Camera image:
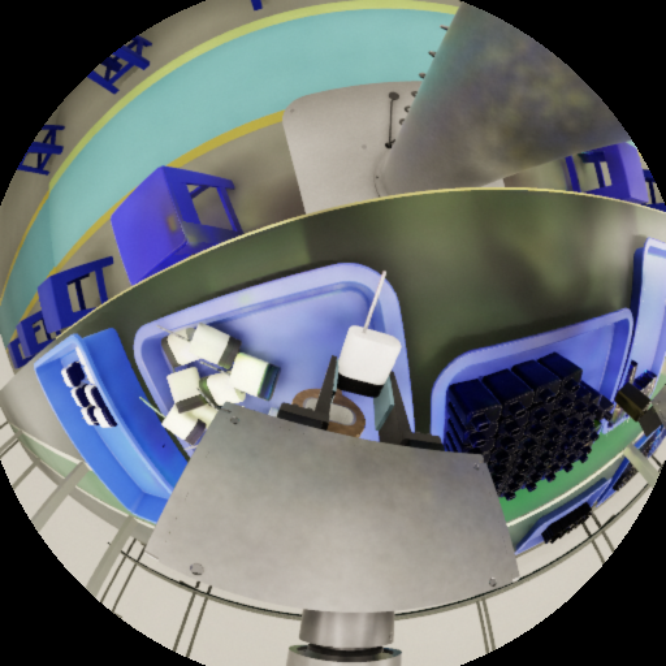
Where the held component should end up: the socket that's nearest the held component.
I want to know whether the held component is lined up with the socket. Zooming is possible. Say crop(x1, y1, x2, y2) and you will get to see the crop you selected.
crop(220, 230, 440, 450)
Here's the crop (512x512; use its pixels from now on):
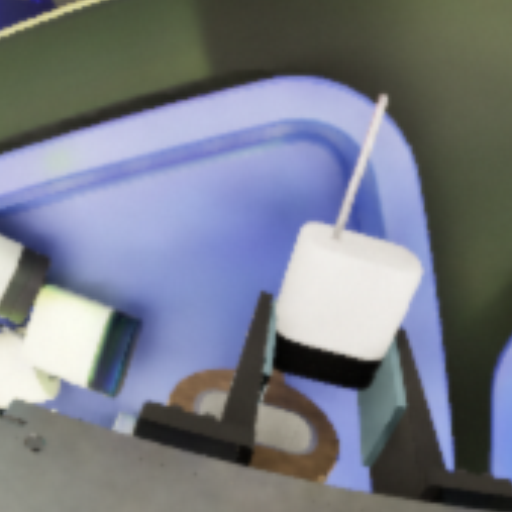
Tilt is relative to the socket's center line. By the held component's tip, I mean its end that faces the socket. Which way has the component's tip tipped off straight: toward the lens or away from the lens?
Away from the lens, by 6°.
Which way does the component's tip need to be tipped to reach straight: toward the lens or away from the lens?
Toward the lens, by 6°.
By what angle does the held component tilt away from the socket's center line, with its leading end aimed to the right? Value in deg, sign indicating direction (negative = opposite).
1
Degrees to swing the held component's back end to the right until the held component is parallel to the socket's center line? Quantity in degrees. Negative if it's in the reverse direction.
1
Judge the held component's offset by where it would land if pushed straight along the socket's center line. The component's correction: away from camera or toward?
Toward the camera.
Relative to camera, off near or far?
Far
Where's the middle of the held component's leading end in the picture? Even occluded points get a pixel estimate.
[317, 364]
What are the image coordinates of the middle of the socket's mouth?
[256, 421]
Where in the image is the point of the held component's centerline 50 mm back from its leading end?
[367, 236]
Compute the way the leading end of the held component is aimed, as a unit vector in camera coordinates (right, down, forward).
[-0.26, 0.87, 0.42]
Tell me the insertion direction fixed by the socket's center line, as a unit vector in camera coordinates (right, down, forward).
[-0.30, 0.89, 0.33]
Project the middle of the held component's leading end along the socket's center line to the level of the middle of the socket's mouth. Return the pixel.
[292, 420]
